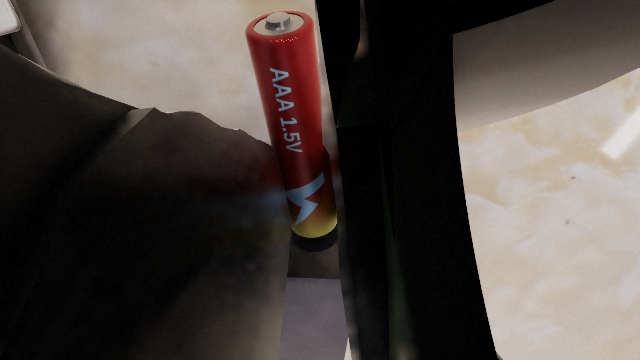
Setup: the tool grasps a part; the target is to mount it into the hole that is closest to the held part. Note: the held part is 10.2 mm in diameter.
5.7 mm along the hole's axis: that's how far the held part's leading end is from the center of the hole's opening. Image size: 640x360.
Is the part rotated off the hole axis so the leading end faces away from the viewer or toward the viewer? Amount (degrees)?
toward, 2°

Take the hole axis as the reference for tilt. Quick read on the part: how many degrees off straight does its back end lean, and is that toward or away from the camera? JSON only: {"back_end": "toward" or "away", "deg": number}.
{"back_end": "away", "deg": 2}

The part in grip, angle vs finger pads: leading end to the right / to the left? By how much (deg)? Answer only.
0°

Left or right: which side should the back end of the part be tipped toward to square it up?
Right

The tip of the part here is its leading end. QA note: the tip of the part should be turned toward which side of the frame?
Left

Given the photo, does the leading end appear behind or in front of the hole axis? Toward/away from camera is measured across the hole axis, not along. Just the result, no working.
in front

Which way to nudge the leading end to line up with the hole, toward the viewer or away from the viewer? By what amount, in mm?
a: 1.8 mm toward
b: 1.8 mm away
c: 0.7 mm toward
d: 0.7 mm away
b
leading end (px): (314, 220)
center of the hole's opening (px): (313, 230)
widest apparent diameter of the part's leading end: 48 px
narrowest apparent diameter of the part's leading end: 36 px
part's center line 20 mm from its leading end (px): (301, 147)
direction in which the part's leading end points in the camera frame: [0.11, 0.72, 0.68]
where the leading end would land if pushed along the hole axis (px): (313, 237)
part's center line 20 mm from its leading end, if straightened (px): (316, 149)
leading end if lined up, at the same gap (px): (314, 214)
